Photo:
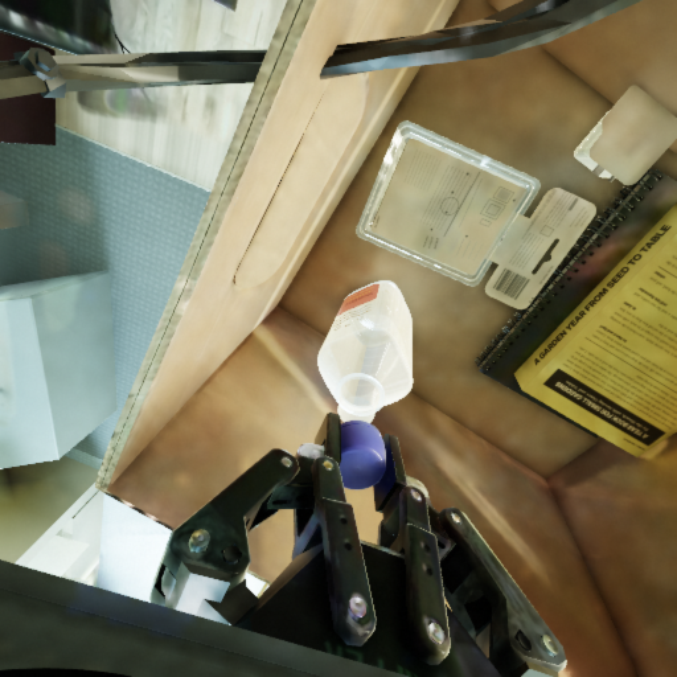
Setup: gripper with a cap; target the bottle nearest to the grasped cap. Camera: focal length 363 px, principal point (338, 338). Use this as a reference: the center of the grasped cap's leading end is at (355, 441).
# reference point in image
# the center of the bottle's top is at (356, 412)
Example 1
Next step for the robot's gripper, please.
Tilt the cap's tail end 9 degrees to the left and 4 degrees away from the viewer, pivoting on its leading end. Move the cap 3 mm to the left. Then slide it straight on.

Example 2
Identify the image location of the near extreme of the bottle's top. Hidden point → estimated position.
(359, 396)

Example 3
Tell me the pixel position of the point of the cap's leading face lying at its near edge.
(359, 419)

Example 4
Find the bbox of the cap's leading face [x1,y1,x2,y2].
[329, 419, 382, 462]

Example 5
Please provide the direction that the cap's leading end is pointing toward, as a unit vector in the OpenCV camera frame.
[0.01, -0.39, 0.92]

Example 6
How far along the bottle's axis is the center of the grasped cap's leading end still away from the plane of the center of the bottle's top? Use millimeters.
27 mm

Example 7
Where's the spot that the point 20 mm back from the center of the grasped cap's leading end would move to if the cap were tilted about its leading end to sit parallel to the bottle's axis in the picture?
(350, 468)

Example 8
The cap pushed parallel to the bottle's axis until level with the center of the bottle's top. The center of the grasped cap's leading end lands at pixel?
(361, 411)
